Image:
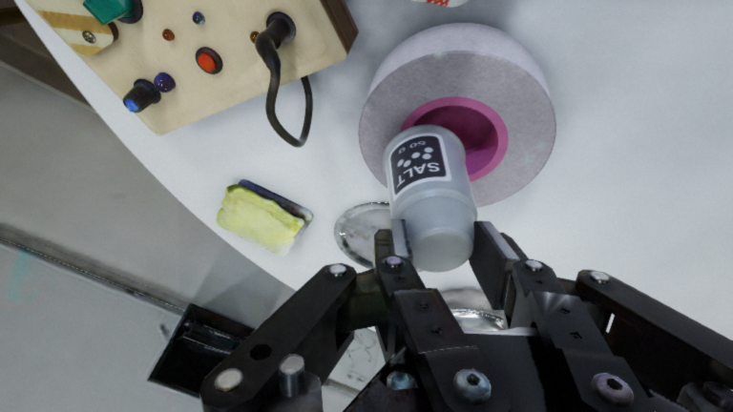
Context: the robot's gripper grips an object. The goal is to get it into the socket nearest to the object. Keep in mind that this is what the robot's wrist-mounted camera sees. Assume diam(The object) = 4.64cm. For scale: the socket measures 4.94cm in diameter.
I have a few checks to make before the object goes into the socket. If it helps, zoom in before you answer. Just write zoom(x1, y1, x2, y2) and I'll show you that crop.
zoom(270, 10, 540, 280)
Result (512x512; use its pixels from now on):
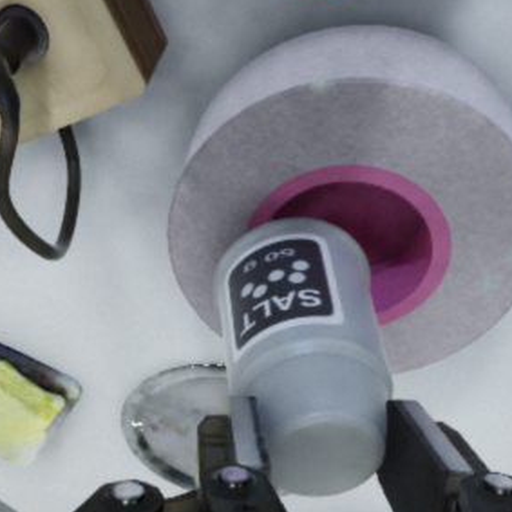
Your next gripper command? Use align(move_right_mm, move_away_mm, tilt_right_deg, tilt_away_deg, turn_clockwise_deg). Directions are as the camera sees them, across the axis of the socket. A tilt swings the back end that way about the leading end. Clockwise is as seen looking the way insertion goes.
align(14.7, -7.4, -10, 5, 0)
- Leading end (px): (290, 283)
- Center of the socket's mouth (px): (343, 255)
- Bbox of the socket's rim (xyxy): [259, 181, 432, 318]
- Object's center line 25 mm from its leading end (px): (299, 335)
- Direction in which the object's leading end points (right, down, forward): [0.01, -0.66, 0.75]
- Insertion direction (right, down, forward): [0.18, -0.71, 0.68]
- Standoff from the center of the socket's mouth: 5.3 mm
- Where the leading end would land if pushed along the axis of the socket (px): (291, 272)
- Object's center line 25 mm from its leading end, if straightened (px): (283, 340)
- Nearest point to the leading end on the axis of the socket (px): (343, 267)
